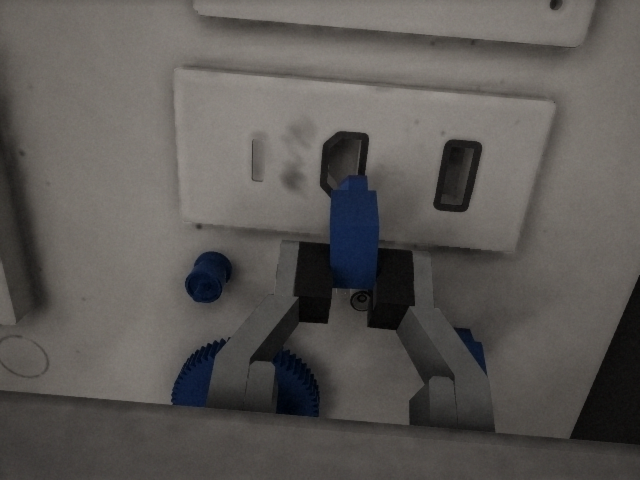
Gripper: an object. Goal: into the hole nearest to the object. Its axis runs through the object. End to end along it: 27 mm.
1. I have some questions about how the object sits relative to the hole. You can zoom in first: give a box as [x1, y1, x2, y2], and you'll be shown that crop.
[230, 120, 410, 300]
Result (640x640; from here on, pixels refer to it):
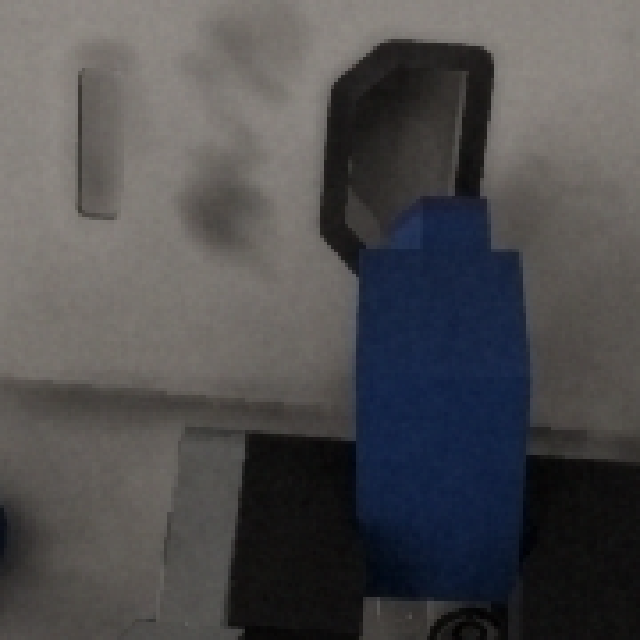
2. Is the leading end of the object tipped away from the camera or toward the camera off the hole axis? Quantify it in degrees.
13° toward
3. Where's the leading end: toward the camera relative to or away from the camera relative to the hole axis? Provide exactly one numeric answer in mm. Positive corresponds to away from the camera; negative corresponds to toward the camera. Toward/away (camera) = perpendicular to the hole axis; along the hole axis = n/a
+6.2
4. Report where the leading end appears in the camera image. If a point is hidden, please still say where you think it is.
[436, 287]
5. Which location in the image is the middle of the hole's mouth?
[403, 168]
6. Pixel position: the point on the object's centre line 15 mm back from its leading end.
[437, 394]
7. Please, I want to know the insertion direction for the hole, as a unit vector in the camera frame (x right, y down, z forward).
[0.05, -0.42, 0.90]
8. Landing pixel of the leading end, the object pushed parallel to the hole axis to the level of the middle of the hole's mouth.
[434, 233]
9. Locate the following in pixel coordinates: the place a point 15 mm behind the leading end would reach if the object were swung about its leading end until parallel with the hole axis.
[438, 355]
